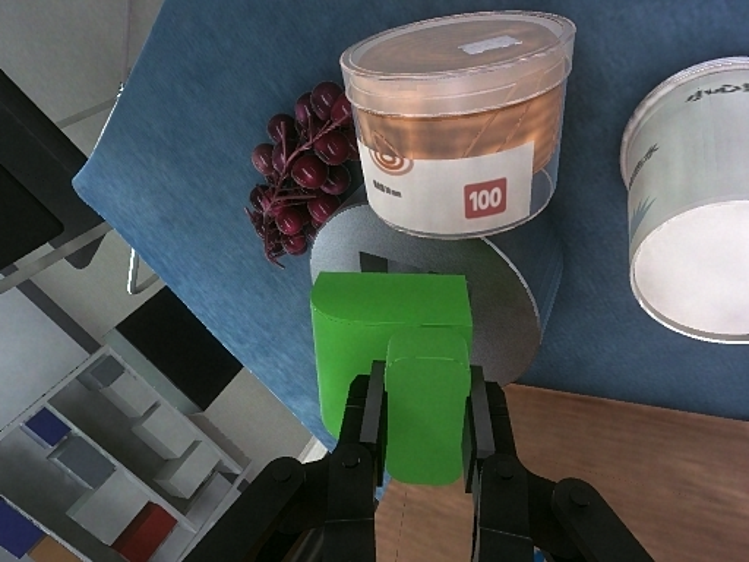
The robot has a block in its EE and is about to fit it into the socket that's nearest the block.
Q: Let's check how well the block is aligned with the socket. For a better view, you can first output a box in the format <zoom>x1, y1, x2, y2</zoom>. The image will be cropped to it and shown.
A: <zoom>250, 60, 630, 440</zoom>
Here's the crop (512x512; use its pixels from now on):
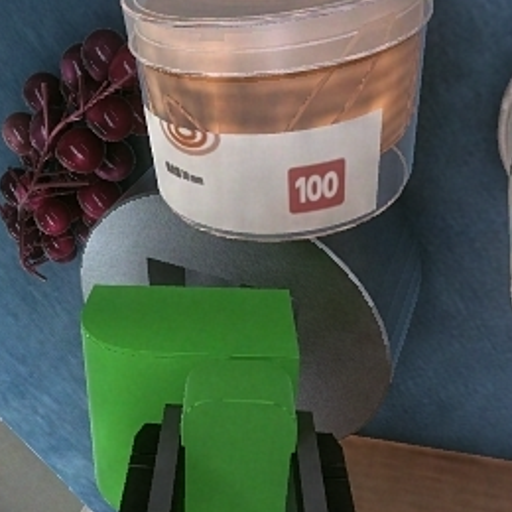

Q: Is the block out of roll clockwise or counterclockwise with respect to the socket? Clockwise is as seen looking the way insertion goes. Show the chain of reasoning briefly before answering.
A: Across its leading end, its midline runs from x=100, y=364 to x=282, y=371
Matched to the socket, that would run from x=100, y=361 to x=282, y=374
So it's rolled about 2° counterclockwise
Final answer: Counterclockwise

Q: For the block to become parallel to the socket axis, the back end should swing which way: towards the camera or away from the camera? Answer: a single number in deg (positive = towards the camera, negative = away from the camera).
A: -22

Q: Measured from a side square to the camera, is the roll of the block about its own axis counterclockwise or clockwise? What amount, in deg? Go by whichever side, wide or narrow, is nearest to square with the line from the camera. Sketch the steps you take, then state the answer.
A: Across its leading end, its midline runs from x=100, y=364 to x=282, y=371
Square to the camera, that would run from x=100, y=357 to x=281, y=379
So it's rolled about 6° counterclockwise
Final answer: Counterclockwise, 6°

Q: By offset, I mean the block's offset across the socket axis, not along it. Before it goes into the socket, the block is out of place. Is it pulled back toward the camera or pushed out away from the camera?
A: Pulled back

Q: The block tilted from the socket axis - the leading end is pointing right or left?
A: Left

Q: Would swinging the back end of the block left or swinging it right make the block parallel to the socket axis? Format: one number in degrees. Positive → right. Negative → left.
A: -14

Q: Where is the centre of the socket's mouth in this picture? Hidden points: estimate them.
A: x=219, y=336

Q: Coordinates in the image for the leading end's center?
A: x=190, y=368

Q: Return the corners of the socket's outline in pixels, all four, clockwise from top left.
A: x=146, y=256, x=300, y=299, x=286, y=410, x=156, y=364

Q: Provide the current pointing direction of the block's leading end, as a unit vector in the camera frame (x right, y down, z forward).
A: [0.10, -0.46, 0.88]

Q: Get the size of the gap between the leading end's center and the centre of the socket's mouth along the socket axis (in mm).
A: 40.4 mm

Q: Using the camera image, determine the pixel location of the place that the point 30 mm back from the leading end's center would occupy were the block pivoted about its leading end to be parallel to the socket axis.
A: x=147, y=435

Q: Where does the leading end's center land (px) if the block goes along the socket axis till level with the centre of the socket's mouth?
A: x=236, y=295

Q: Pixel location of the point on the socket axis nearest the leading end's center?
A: x=174, y=407
